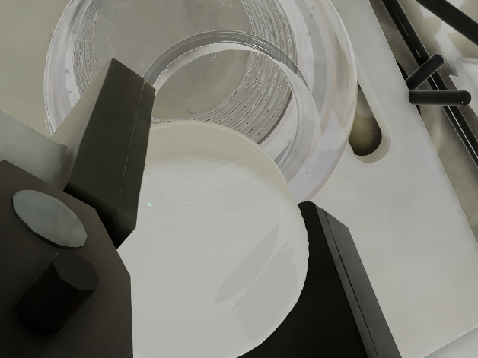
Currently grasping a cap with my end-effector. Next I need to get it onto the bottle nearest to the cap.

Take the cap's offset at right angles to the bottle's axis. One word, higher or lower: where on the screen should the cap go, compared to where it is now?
higher
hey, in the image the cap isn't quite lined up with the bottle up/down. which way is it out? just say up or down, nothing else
down
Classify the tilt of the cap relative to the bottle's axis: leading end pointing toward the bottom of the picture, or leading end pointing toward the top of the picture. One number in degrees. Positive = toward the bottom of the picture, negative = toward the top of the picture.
-3
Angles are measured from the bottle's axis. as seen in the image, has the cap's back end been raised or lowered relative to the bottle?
it's been lowered.
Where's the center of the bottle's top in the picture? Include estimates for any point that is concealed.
(223, 125)
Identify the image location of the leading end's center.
(185, 225)
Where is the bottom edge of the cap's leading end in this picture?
(187, 323)
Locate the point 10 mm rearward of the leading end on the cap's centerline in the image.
(190, 258)
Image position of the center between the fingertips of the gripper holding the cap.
(190, 192)
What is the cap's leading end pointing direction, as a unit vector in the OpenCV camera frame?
[-0.16, -0.27, 0.95]
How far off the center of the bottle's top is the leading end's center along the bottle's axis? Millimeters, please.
Hard to tell when looking along the axis: roughly 9 to 21 mm. A look from the side would help.
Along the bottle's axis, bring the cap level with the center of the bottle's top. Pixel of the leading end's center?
(179, 190)
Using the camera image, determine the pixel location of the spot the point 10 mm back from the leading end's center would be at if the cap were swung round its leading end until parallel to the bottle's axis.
(191, 254)
